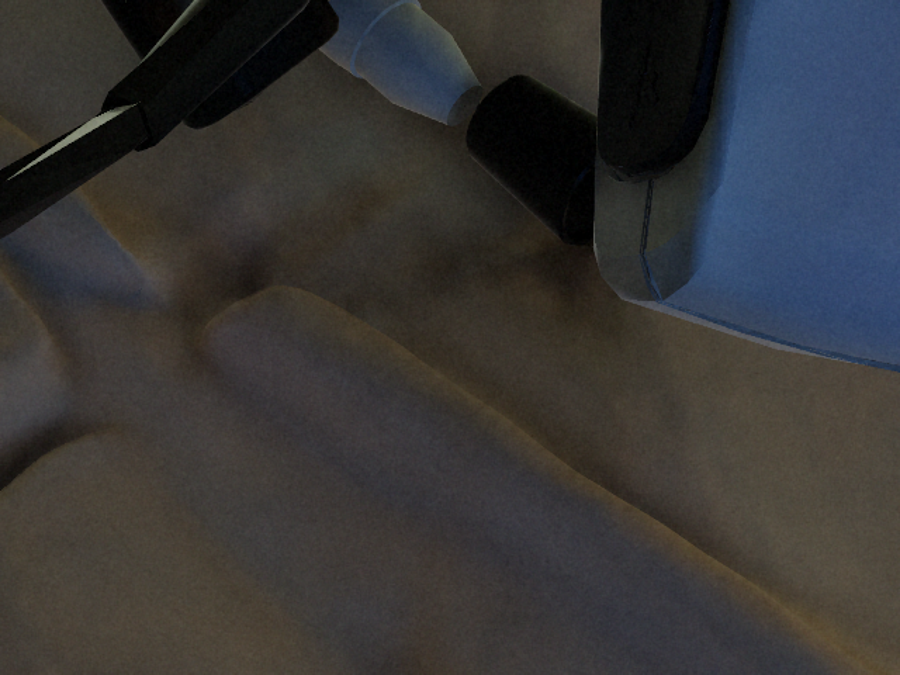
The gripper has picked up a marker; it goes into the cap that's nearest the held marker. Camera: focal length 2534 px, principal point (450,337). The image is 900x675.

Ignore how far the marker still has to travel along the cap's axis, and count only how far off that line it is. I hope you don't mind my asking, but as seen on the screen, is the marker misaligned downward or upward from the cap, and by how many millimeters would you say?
Downward, 2 mm
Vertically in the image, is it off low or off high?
Low
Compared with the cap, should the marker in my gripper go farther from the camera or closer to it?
It should go farther from the camera.
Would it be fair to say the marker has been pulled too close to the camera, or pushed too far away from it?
pulled
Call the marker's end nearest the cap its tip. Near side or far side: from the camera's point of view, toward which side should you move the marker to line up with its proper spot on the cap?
Far side
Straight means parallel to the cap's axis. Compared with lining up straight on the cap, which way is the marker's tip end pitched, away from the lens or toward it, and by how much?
Away from the lens, 8.0°
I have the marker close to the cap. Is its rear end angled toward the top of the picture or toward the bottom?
Top
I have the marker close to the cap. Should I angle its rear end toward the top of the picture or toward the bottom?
Bottom
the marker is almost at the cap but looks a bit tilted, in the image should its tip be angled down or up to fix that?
its tip should be angled up.
